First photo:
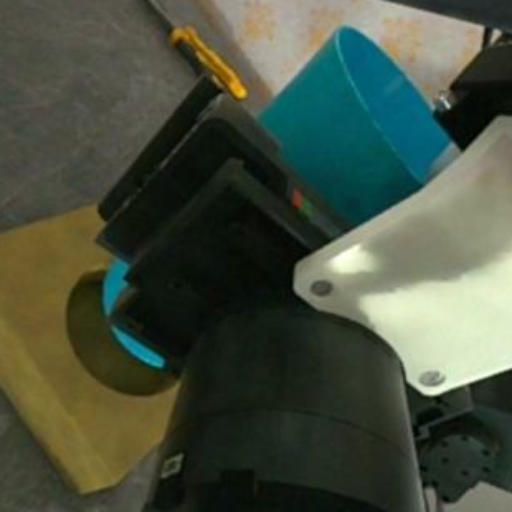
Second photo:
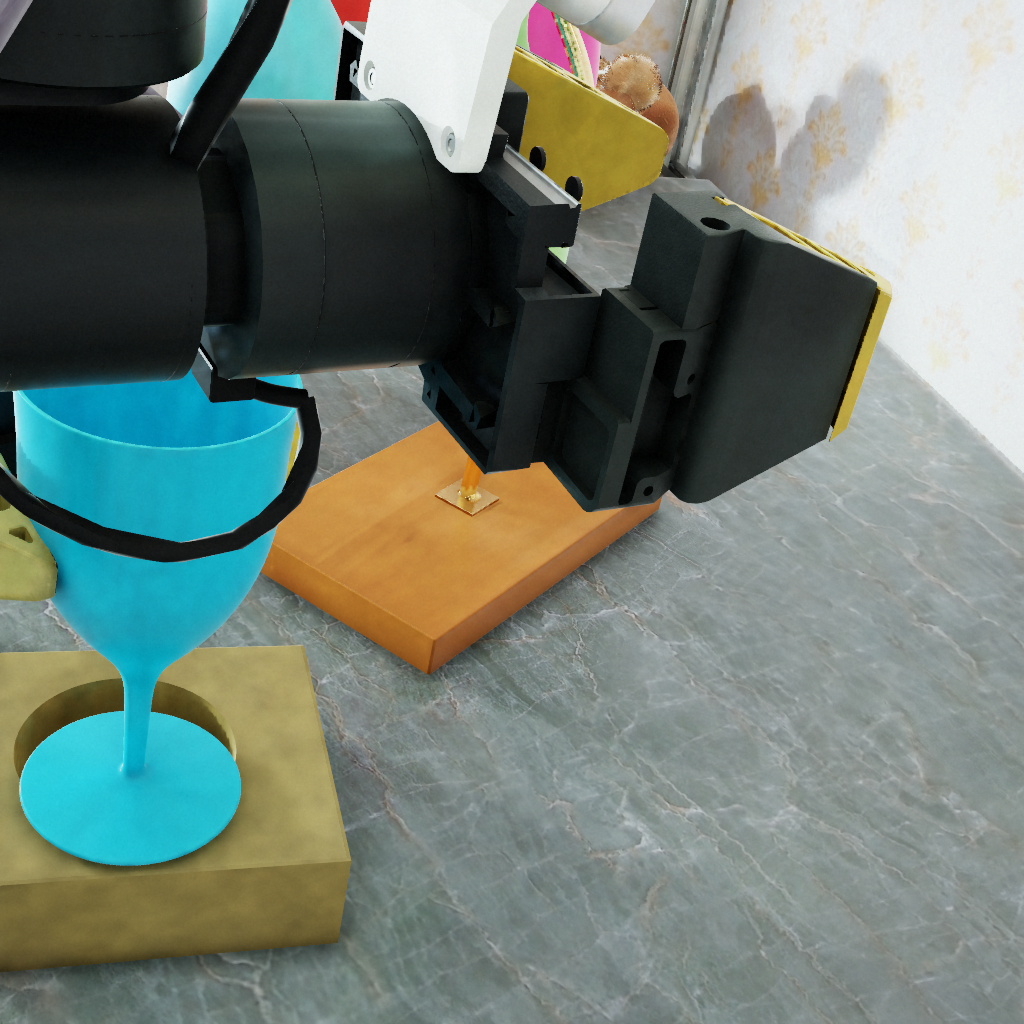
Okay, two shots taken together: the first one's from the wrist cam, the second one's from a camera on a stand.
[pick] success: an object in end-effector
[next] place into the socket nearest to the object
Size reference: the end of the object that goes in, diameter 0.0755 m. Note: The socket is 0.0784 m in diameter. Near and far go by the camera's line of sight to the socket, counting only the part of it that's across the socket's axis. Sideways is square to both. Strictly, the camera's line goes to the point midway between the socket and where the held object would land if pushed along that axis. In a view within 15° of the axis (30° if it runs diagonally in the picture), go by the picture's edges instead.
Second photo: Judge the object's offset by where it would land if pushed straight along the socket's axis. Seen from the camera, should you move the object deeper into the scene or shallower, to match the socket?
Deeper
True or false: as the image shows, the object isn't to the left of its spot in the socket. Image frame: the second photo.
True
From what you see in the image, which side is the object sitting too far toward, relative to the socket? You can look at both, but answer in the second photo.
The right
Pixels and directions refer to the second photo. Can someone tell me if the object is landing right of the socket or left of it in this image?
It's landing right of it.
